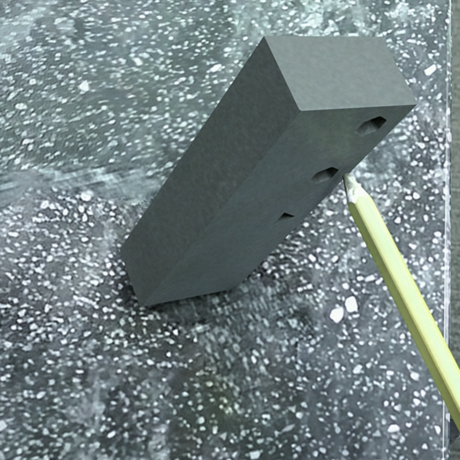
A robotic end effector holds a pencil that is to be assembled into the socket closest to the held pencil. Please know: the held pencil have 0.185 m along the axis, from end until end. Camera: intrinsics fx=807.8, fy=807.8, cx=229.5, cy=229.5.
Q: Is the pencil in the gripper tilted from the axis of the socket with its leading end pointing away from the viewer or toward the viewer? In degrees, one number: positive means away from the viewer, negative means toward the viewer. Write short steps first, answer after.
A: If it were straight, the pencil would be seen about 69° from end-on
It's seen about 70° from end-on
Its rear end leans 70 - 69 = 1° away from the viewer, so its leading end points toward the viewer
=> -1
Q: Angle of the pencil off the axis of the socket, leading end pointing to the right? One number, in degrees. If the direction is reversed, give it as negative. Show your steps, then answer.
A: Leading end at [345, 174]
50 mm back along its center line: [414, 312]
If it were straight, that would be at [412, 313]
The difference has a component of 2.5 px to the right
At about 3.35 px/mm, that's 2.5 / 3.35 = 0.7 mm
Its rear end leans asin(0.7 / 50) = 1° that way, so its leading end points to the left
=> -1
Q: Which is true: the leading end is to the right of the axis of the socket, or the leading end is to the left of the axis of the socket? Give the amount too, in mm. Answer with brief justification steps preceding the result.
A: Leading end at [345, 174], socket at [323, 175]
Gap along the axis ≈ 2.4 mm
Pushed straight in, it lands at [342, 167]
Its miss has a component of 19.7 px to the right
Scale that way ≈ 3.11 px/mm
Offset = 19.7 / 3.11 = 6.3 mm
=> Right, 6.3 mm
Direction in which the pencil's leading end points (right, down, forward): [-0.37, -0.86, 0.35]
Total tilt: 1 deg
